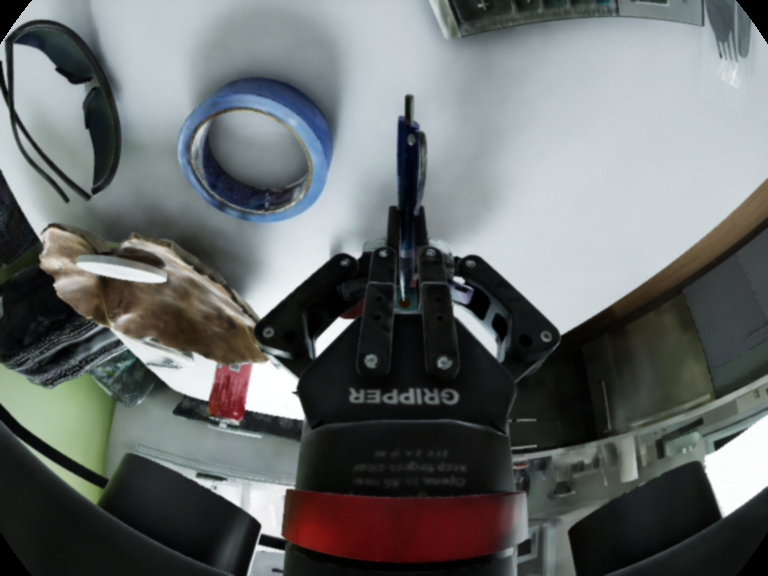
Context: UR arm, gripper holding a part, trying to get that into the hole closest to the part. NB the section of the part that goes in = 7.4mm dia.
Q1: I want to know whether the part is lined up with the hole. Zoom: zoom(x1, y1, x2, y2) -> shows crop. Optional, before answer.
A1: zoom(350, 230, 450, 330)
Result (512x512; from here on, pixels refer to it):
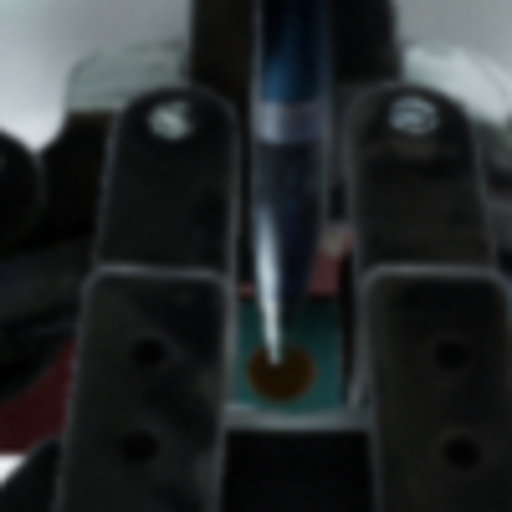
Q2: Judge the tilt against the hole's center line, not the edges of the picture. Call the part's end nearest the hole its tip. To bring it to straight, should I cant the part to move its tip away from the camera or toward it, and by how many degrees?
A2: Tip away from the camera, 9°
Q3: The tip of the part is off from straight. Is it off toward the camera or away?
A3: toward
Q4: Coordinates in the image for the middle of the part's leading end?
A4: (277, 355)
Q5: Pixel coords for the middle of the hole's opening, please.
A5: (280, 371)
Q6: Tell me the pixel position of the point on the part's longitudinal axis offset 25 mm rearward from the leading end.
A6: (282, 230)
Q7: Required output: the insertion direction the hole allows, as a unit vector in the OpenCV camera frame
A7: [0.03, 0.55, 0.84]
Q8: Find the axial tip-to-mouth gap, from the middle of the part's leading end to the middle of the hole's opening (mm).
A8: 5
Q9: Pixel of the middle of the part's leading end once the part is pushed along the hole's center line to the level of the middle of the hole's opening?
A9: (277, 372)
